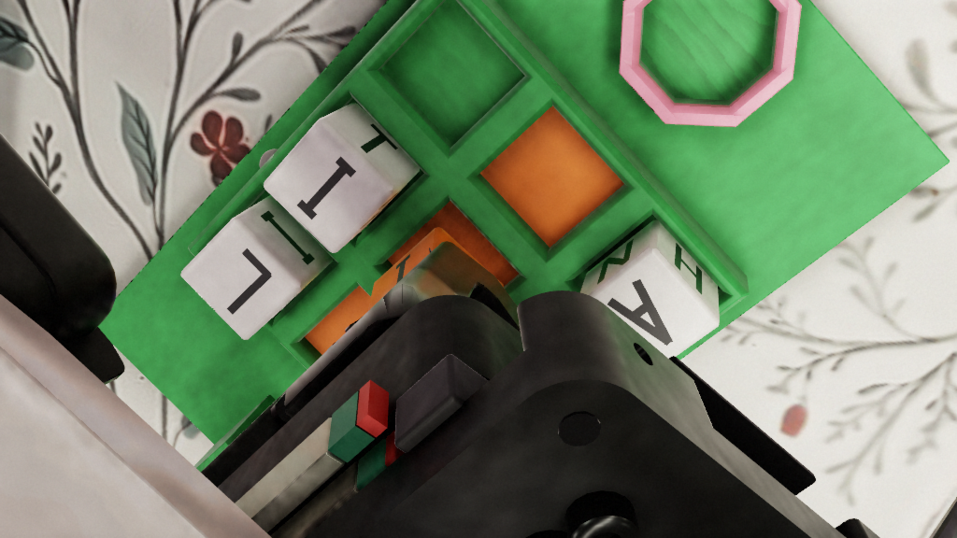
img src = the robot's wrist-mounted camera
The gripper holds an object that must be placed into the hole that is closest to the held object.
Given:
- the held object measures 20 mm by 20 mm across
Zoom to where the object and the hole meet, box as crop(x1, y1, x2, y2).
crop(300, 130, 580, 410)
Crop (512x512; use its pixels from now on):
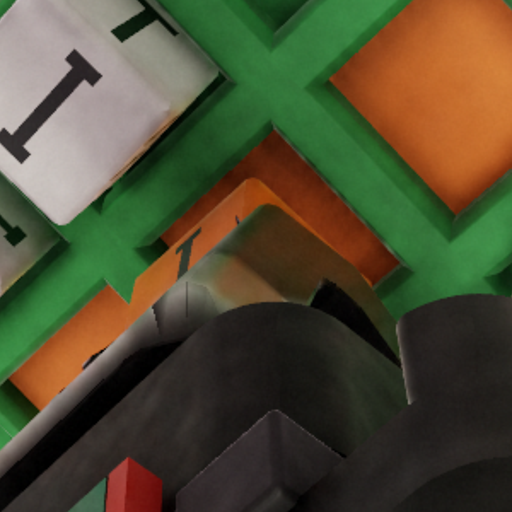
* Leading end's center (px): [254, 282]
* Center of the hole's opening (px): [270, 260]
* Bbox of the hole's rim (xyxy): [135, 122, 411, 390]
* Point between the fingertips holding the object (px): [237, 316]
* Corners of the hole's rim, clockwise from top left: [135, 249], [270, 122], [411, 271], [271, 390]
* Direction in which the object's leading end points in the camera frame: [0.01, -0.46, 0.89]
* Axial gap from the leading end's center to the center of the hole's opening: 4 mm
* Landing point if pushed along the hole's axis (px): [263, 269]
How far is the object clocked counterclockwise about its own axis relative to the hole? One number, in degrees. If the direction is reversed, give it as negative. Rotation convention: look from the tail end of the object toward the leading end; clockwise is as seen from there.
-1
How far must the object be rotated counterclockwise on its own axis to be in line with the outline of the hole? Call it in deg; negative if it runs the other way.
1
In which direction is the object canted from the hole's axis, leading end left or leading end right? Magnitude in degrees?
Left, 12°
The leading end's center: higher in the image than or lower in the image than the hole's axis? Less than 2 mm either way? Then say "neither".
neither
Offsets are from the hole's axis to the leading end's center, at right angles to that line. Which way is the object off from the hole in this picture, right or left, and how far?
Left, 1 mm
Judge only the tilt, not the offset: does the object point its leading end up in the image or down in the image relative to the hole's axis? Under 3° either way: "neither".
Up
